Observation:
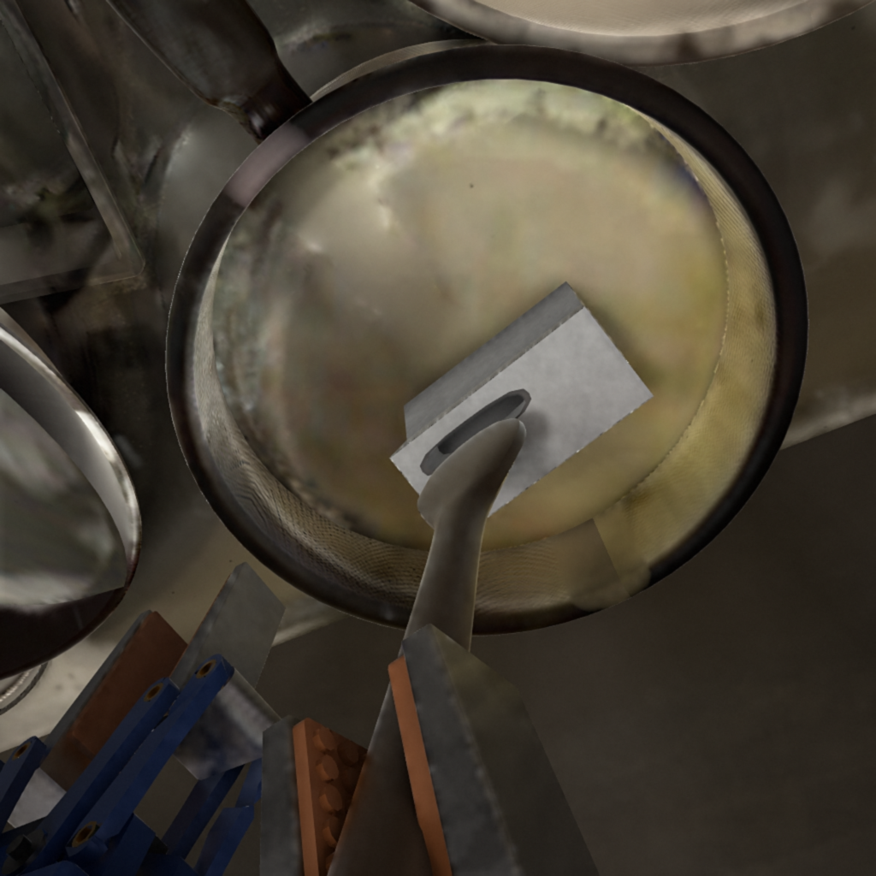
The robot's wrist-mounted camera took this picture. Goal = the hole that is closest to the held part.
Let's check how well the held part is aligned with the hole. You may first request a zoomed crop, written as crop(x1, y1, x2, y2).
crop(360, 380, 610, 630)
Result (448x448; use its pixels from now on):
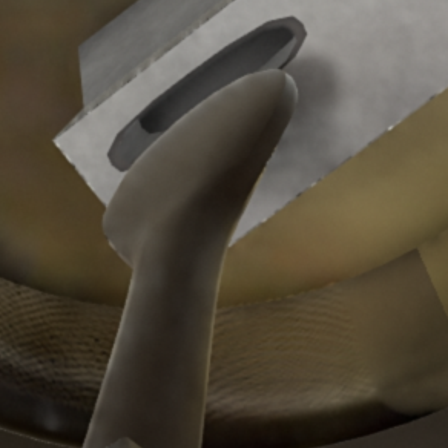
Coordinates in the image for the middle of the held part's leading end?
[208, 111]
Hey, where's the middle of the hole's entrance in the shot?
[205, 95]
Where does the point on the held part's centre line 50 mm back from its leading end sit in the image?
[188, 193]
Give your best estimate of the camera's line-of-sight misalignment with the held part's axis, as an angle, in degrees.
15°
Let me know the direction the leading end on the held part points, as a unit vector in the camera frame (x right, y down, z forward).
[0.10, -0.24, 0.97]
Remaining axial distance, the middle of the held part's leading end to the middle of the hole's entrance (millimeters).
Hard to tell when looking along the axis: about 0 to 9 mm. A side view would help.
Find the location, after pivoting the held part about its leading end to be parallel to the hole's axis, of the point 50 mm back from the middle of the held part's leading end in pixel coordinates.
[175, 174]
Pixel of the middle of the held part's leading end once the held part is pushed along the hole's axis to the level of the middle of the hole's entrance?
[210, 107]
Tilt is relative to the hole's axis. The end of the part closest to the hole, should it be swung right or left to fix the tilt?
It should be swung right.
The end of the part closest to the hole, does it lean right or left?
It leans left.
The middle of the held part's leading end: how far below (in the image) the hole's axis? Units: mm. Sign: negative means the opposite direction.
2.2
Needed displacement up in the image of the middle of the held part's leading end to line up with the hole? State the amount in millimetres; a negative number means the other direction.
2.2
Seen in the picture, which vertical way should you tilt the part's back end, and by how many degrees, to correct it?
Up, 3°
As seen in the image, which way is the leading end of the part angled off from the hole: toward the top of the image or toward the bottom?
top
